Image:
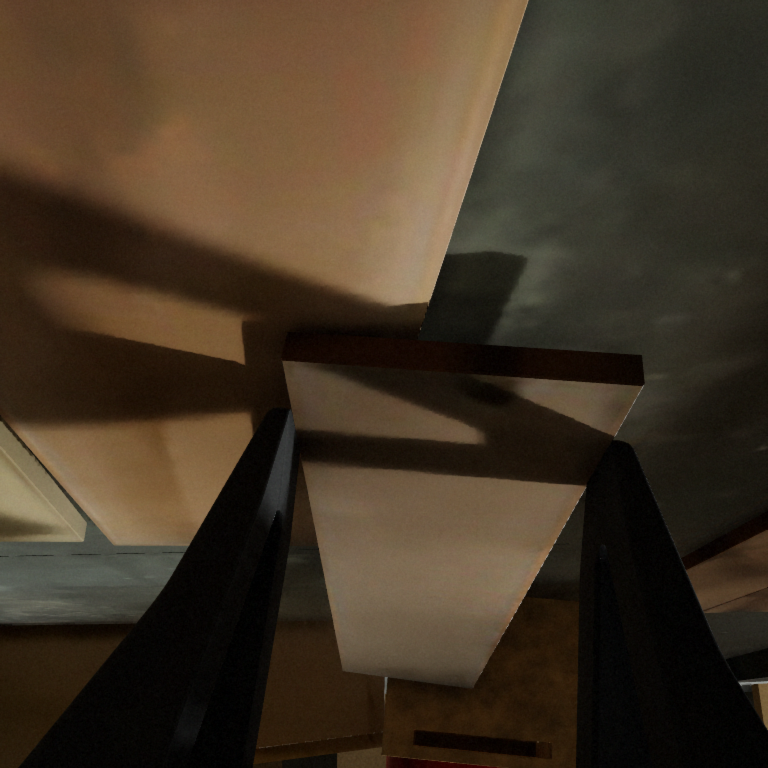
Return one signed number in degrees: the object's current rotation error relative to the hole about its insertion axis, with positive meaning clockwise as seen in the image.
2

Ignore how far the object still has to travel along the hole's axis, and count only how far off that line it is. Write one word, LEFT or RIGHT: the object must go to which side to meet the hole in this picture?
RIGHT

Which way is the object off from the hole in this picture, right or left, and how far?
Left, 29 mm

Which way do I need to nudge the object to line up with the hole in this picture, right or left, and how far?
Right, 29 mm

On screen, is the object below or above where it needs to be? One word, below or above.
above

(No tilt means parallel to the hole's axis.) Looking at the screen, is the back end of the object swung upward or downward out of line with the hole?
upward
